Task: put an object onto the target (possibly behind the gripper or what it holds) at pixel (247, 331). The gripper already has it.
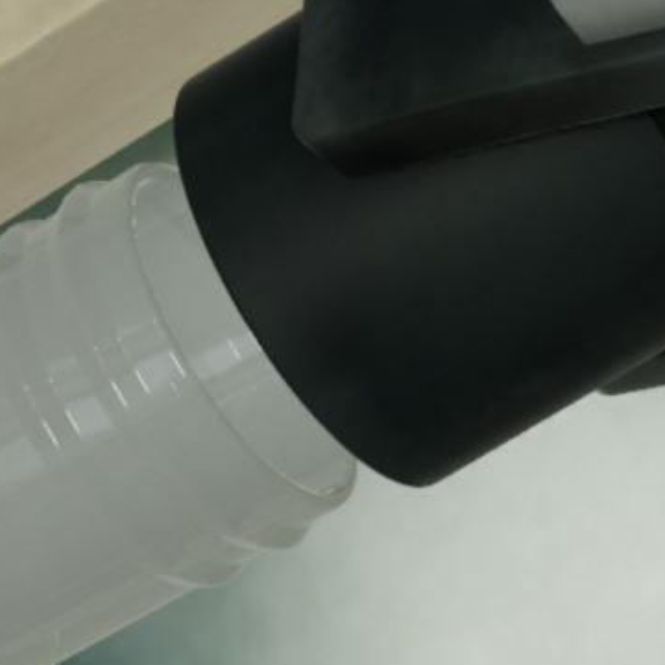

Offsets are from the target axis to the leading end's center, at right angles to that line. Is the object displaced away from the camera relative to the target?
Yes
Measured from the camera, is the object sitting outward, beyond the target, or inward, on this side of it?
Outward
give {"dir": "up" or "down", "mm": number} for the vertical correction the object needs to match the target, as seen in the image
{"dir": "down", "mm": 1}
